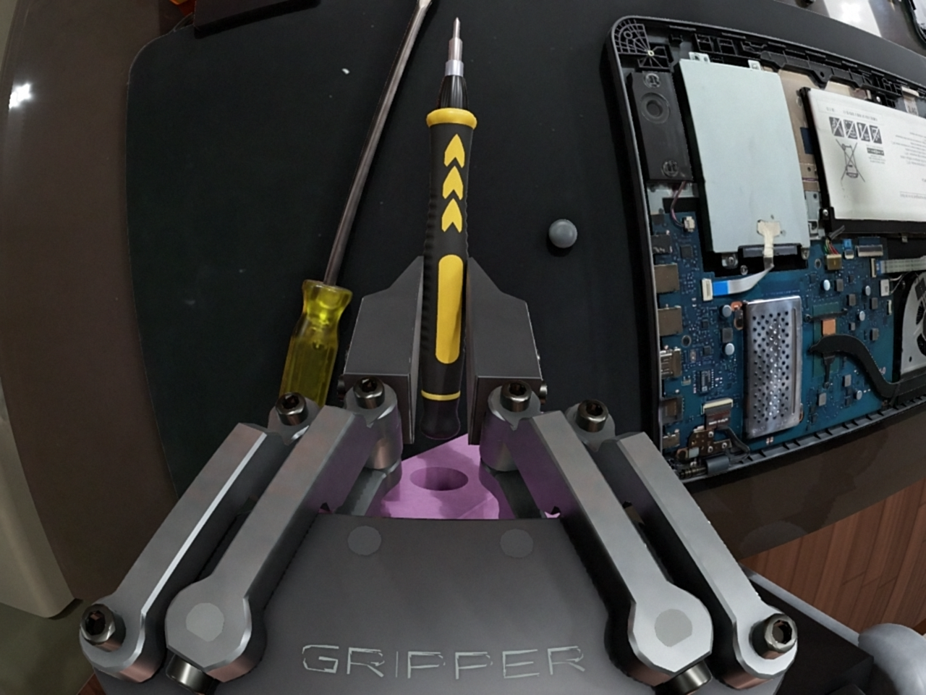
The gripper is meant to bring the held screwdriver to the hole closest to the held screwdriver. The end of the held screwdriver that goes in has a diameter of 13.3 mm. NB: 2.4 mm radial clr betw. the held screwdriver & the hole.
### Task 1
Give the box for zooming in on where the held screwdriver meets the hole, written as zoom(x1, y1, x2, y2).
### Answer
zoom(320, 250, 590, 520)
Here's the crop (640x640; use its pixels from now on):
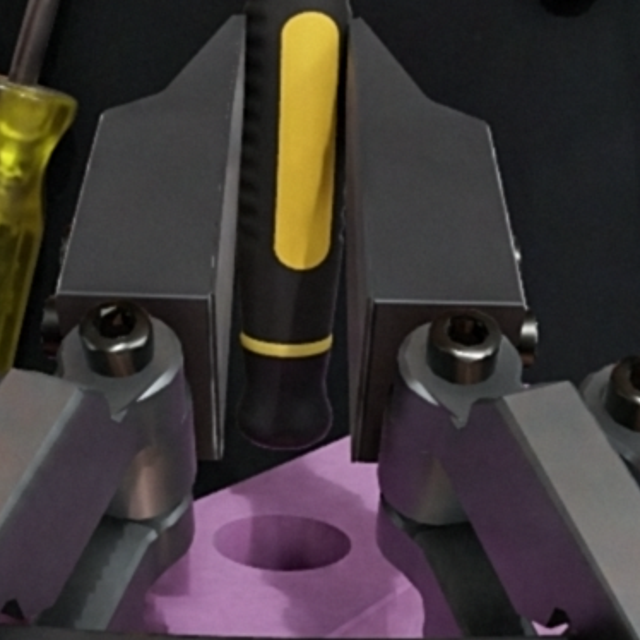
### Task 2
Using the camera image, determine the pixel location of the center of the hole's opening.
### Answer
(281, 541)
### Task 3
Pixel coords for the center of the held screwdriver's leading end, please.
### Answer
(283, 437)
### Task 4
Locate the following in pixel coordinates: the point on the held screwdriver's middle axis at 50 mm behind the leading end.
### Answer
(295, 61)
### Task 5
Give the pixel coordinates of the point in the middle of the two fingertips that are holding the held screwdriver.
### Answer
(296, 29)
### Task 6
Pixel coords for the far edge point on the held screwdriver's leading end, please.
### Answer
(283, 420)
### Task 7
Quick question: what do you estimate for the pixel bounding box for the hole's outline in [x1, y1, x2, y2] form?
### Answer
[211, 514, 351, 571]
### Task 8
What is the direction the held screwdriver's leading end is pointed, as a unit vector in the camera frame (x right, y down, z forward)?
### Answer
[-0.04, 0.98, 0.21]
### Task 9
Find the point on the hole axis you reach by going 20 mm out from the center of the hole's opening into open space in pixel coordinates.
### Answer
(287, 394)
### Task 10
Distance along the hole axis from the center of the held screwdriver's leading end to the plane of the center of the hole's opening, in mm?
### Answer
11.1 mm
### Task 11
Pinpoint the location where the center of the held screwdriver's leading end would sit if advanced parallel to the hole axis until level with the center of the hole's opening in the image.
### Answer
(280, 512)
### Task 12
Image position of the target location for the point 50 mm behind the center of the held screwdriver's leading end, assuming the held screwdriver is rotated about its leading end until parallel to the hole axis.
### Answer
(300, 61)
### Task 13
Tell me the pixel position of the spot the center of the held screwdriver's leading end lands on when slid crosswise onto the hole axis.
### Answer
(285, 461)
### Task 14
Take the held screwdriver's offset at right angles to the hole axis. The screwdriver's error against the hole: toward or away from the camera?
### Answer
Away
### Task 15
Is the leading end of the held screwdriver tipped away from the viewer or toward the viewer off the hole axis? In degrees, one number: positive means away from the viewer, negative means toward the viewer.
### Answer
5
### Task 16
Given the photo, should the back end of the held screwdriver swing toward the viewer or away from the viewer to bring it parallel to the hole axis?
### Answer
away
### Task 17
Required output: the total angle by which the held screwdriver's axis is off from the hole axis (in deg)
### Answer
5°
